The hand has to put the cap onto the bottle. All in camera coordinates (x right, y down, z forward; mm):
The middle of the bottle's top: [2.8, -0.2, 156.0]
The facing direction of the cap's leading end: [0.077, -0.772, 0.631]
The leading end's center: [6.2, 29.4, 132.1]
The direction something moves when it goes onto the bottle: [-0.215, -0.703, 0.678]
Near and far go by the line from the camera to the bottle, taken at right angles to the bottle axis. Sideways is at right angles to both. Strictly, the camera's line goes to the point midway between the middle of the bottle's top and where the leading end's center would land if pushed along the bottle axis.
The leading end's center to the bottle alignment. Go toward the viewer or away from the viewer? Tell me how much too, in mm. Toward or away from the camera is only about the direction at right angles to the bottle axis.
2 mm toward

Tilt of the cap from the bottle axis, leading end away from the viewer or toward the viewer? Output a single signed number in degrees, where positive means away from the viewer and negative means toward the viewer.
-1

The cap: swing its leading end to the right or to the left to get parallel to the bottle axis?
Left

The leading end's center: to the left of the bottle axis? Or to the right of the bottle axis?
Left
